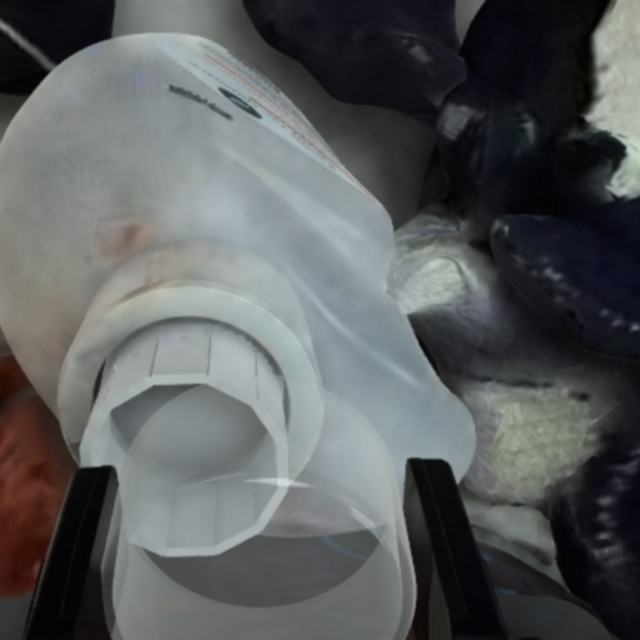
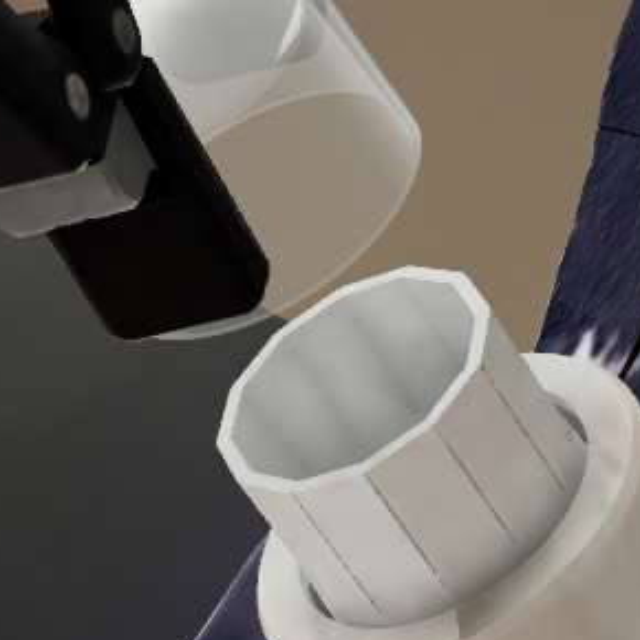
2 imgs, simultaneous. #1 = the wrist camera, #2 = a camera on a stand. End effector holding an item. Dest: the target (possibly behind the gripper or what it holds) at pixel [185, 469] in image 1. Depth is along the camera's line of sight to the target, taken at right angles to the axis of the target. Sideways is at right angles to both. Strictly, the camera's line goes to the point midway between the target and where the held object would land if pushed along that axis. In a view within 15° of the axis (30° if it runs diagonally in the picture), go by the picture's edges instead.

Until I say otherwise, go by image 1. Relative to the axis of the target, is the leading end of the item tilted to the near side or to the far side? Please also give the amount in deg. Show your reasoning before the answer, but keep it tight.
Leading end at [257, 499]
20 mm back along its center line: [258, 579]
If it were straight, that would be at [261, 575]
The difference has a component of 4.7 px to the far side
At about 5.85 px/mm, that's 4.7 / 5.85 = 0.8 mm
Its rear end leans asin(0.8 / 20) = 2° that way, so its leading end points to the near side
Answer: 2° to the near side
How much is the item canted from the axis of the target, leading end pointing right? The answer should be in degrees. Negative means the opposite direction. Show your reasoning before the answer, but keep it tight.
Leading end at [257, 499]
20 mm back along its center line: [258, 579]
If it were straight, that would be at [261, 575]
The difference has a component of 3.2 px left
At about 7.0 px/mm, that's 3.2 / 7.0 = 0.5 mm
Its rear end leans asin(0.5 / 20) = 1° that way, so its leading end points right
Answer: 1
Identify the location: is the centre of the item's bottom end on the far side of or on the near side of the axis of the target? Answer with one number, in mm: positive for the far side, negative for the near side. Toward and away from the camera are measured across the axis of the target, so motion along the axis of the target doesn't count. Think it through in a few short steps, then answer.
Image 1: leading end at [257, 499], target at [185, 469]
Image 2: leading end at [260, 211], target at [351, 375]
Let g be the gap along the axis, d the offset away from image 1's camera, and s the offset to the right in image 1
s ≈ 12.9 mm
In image 1 it looks 3.7 mm out along the axis: 0.5 g + 0.86 d - 0.07 s = 3.7
In image 2 it looks 23.9 mm out along the axis: 0.84 g - 0.31 d + 0.45 s = 23.9
Solving: g = 19.4 mm, d = -5.9 mm
Answer: -5.9
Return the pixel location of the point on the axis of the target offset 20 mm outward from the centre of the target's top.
[178, 529]
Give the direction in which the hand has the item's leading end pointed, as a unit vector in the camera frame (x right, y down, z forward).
[0.04, -0.38, 0.93]
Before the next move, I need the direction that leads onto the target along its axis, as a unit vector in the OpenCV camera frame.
[0.01, -0.34, 0.94]
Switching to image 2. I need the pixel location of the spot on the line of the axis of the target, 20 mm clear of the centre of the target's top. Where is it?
[274, 265]
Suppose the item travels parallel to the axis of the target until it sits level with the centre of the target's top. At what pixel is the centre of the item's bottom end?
[334, 317]
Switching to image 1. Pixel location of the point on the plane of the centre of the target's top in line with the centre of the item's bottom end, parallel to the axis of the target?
[255, 443]
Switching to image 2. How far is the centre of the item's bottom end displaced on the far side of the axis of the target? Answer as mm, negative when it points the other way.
14.0
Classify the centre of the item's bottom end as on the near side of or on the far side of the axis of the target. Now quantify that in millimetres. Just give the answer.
14.0 mm to the far side
